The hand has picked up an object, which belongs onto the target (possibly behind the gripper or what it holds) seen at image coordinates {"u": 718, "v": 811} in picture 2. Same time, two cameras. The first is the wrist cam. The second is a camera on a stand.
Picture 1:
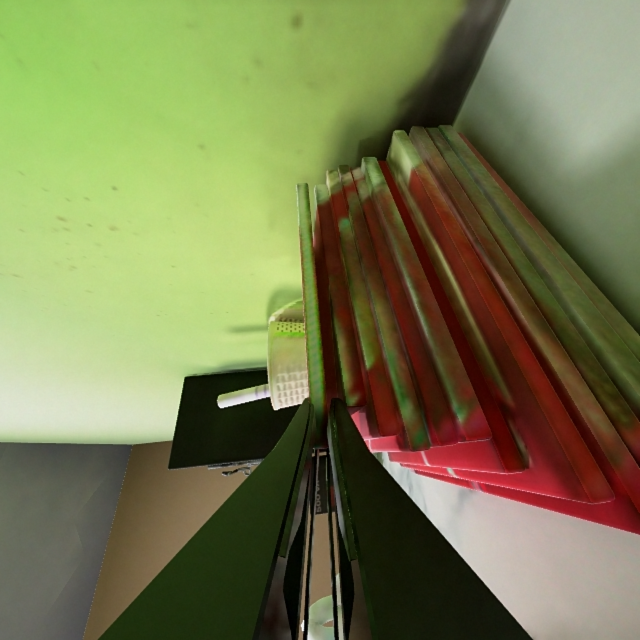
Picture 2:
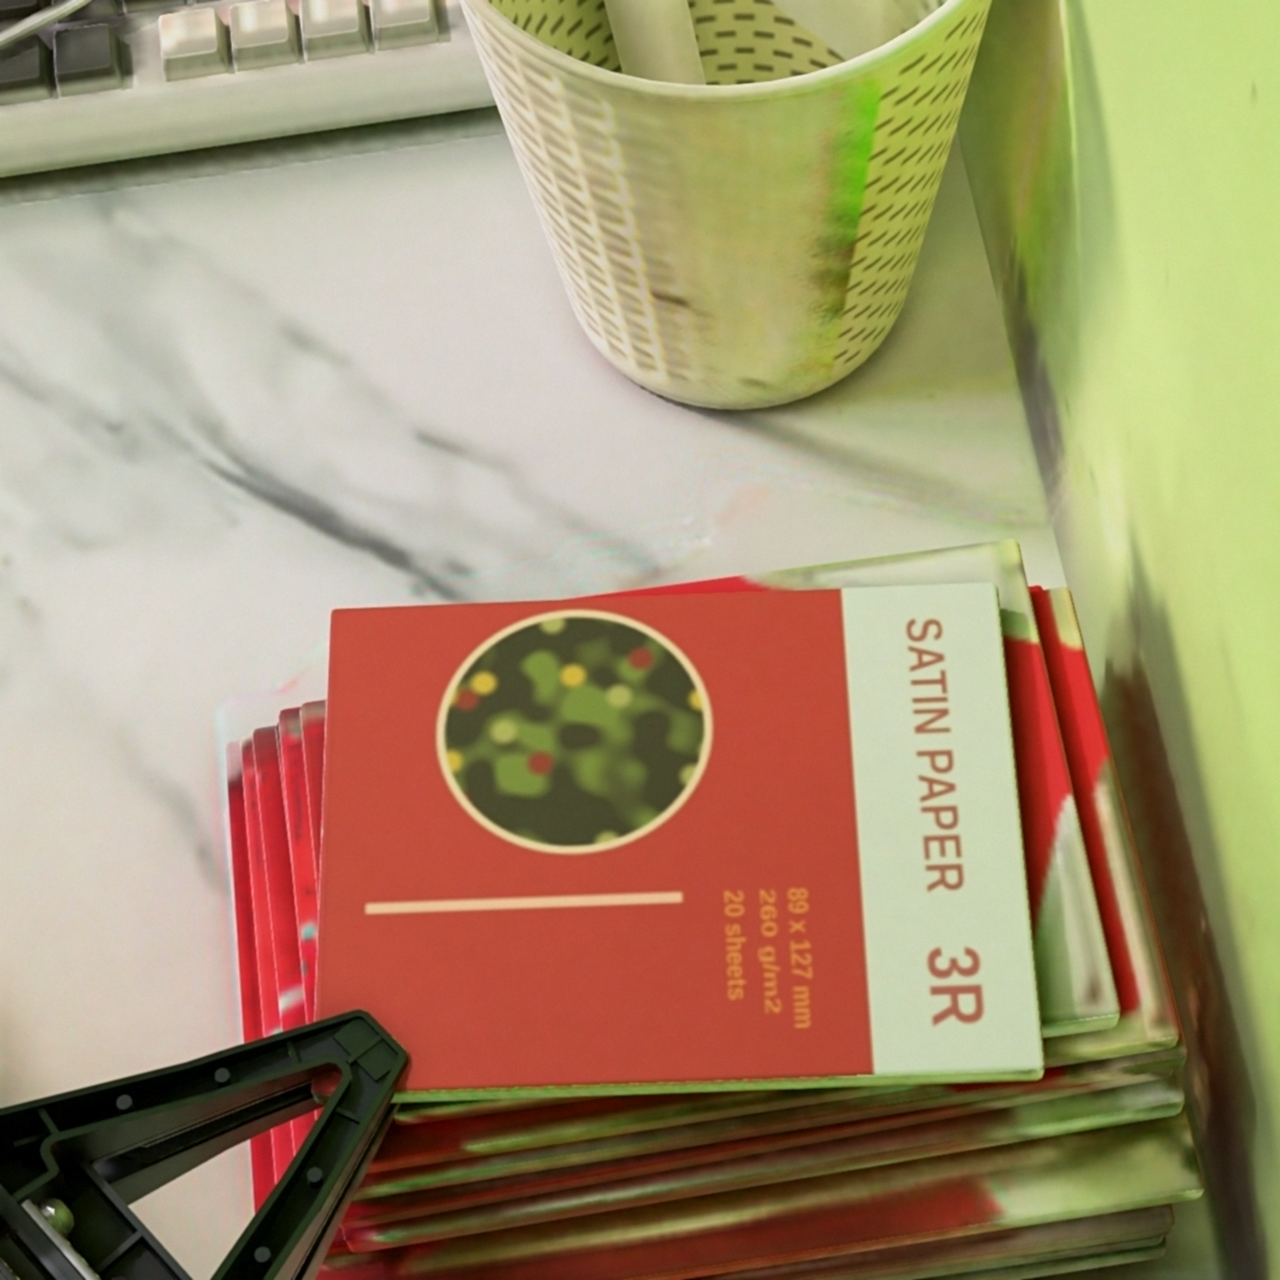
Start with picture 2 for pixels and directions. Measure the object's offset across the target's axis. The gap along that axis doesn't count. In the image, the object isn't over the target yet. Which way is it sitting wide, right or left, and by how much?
Left, 10.1 mm
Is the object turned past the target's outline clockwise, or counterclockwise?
clockwise
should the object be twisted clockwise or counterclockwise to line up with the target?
counterclockwise
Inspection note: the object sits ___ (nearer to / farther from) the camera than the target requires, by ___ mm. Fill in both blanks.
Nearer to, 7.6 mm
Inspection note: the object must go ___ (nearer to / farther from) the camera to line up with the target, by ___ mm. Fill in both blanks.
Farther from, 7.6 mm
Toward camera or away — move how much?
7.6 mm away from the camera.
